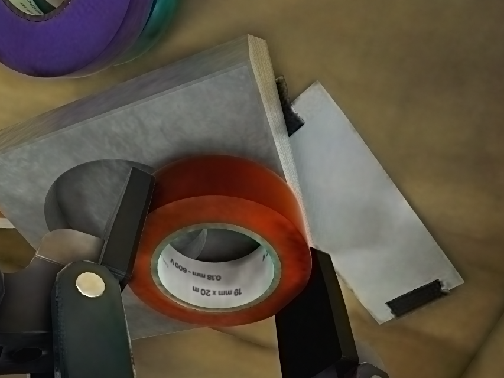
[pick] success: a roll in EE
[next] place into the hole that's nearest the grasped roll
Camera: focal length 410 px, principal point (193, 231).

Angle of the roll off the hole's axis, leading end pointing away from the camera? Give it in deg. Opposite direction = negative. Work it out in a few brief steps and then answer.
If it were straight, the roll would be seen about 42° from end-on
It's seen about 42° from end-on
Its rear end leans 42 - 42 = 0°
Answer: 0
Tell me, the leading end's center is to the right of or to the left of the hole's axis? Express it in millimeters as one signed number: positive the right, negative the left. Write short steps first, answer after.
Leading end at (214, 226), hole at (126, 227)
Gap along the axis ≈ 5.1 mm
Pushed straight in, it lands at (215, 216)
Its miss has a component of 86.0 px to the right
Scale that way ≈ 3.08 px/mm
Offset = 86.0 / 3.08 = 27.9 mm
Answer: 27.9
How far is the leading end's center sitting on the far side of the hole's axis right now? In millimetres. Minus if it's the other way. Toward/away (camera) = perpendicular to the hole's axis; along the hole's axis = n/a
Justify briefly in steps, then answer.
Leading end at (214, 226), hole at (126, 227)
Gap along the axis ≈ 5.1 mm
Pushed straight in, it lands at (215, 216)
Its miss has a component of 26.1 px nearer to the camera
Scale that way ≈ 2.28 px/mm
Offset = 26.1 / 2.28 = 11.4 mm
Answer: -11.4
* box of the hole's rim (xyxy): [44, 159, 206, 279]
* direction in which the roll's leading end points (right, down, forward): [0.05, -0.67, 0.74]
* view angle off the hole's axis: 44 deg
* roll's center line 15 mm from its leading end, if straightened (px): (213, 262)
